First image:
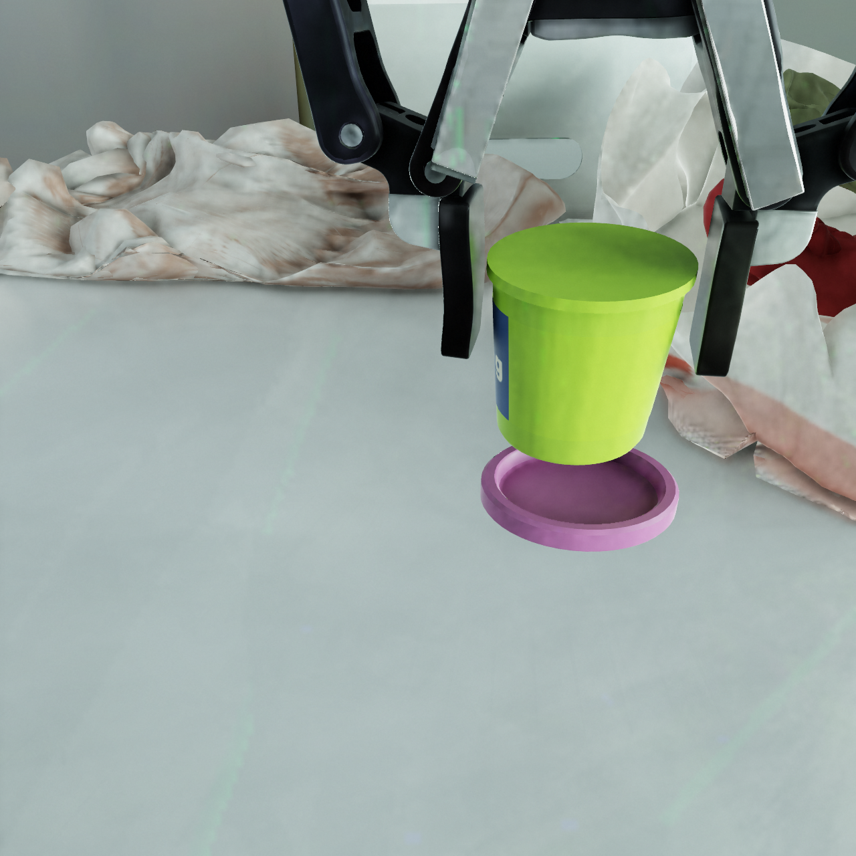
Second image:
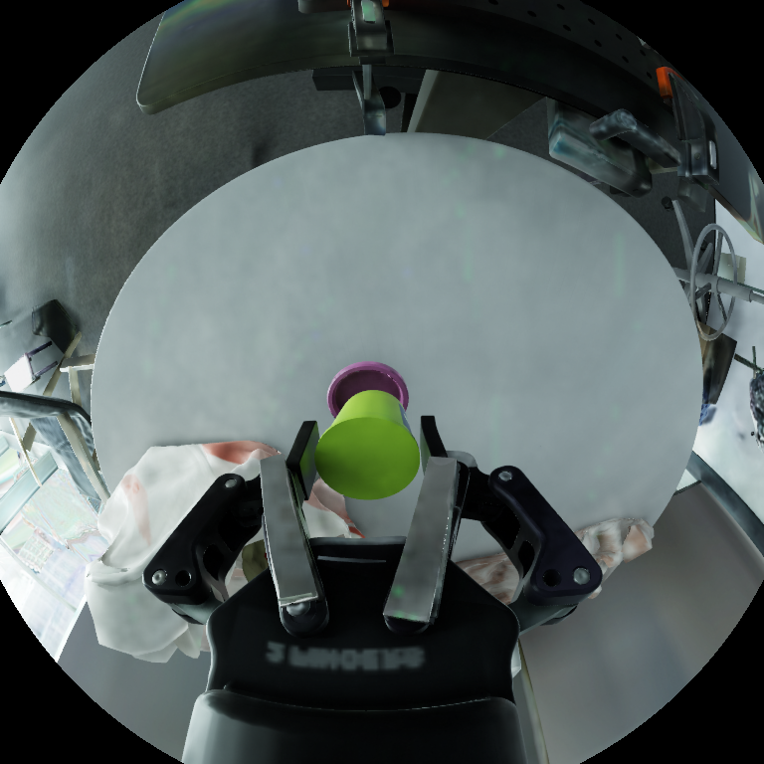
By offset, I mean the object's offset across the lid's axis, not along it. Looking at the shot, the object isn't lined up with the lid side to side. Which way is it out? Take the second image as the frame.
Right

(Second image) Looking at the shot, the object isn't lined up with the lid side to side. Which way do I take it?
Left

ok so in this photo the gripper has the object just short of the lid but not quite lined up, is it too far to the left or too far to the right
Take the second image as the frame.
too far to the right

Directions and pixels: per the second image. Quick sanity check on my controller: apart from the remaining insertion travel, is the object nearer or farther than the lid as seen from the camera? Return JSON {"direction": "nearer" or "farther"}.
{"direction": "farther"}

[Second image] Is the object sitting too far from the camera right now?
Yes

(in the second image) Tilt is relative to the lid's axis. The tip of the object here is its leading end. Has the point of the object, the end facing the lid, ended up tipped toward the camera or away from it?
Away from it

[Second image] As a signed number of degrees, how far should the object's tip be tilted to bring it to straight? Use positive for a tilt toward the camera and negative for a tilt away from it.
+6.2°
